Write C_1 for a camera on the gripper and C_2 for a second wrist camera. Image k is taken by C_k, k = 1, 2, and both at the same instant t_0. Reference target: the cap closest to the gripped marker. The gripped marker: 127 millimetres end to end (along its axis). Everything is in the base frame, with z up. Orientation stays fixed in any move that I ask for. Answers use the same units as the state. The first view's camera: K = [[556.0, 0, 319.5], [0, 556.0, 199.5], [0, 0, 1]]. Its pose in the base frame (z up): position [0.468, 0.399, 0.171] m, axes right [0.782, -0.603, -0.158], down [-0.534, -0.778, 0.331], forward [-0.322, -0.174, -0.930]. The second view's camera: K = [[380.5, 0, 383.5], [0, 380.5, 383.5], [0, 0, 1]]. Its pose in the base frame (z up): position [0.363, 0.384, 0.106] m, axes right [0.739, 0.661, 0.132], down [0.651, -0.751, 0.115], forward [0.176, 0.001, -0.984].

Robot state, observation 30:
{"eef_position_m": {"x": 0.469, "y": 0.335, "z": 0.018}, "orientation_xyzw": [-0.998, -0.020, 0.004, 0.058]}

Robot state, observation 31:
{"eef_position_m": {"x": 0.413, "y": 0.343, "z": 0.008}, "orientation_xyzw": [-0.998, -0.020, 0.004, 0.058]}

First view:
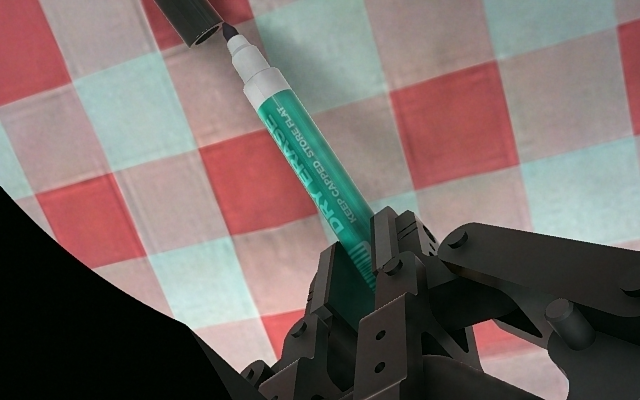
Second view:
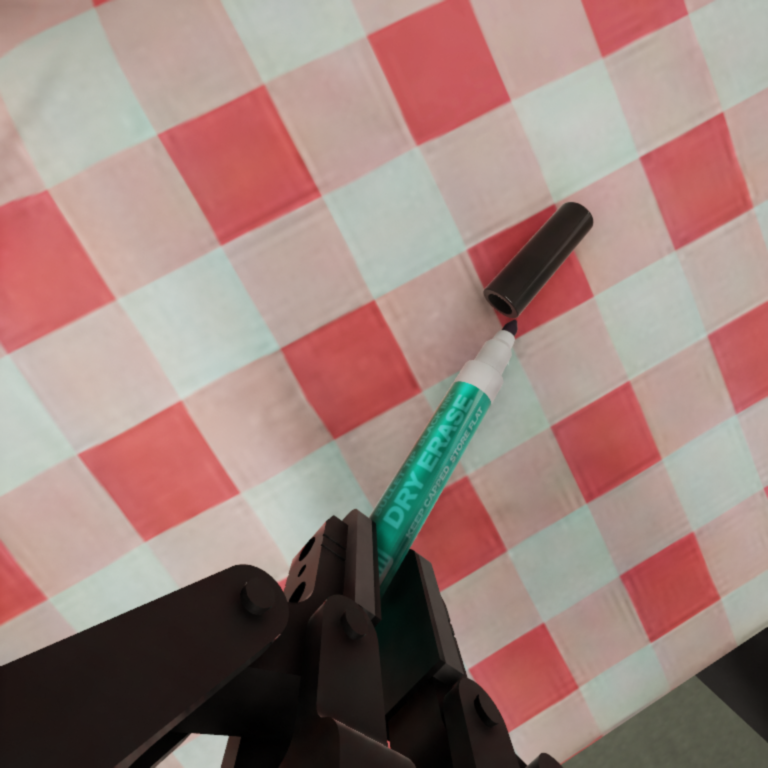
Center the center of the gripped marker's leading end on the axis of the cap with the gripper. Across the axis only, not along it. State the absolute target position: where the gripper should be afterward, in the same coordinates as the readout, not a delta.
{"x": 0.405, "y": 0.343, "z": 0.006}
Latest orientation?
[-0.998, -0.020, 0.004, 0.058]
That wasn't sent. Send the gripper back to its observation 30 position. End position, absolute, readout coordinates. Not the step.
{"x": 0.469, "y": 0.335, "z": 0.018}
